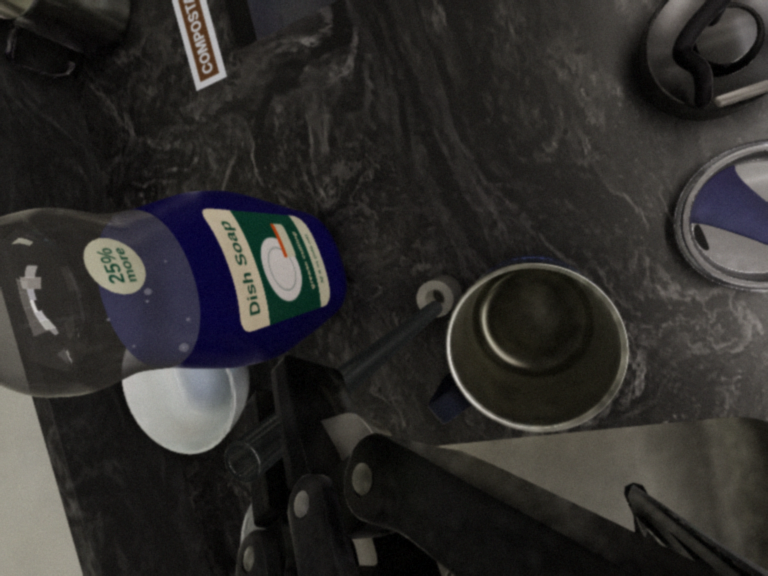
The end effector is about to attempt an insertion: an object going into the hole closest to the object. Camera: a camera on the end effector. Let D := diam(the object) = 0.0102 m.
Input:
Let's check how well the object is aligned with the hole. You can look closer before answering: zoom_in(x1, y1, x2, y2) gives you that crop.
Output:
zoom_in(400, 260, 500, 360)
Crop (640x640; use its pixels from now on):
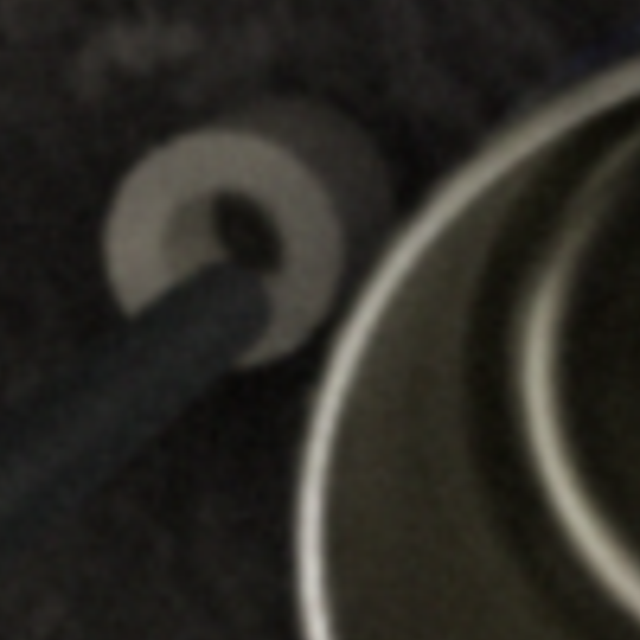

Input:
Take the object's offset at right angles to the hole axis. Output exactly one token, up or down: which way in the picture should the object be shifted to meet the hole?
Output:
up

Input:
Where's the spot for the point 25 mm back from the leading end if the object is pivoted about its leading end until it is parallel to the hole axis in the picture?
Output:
(174, 347)

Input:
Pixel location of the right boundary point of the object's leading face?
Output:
(272, 309)

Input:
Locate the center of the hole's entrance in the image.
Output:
(221, 249)

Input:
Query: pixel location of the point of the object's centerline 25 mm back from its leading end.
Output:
(172, 350)

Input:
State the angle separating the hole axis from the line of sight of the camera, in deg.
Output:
14

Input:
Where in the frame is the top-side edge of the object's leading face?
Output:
(226, 260)

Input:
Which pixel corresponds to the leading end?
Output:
(225, 307)

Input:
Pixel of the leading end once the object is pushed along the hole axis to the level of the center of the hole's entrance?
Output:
(229, 304)

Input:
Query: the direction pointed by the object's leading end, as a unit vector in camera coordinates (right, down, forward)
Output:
[0.32, -0.13, 0.94]

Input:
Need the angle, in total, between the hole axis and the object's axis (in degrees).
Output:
1
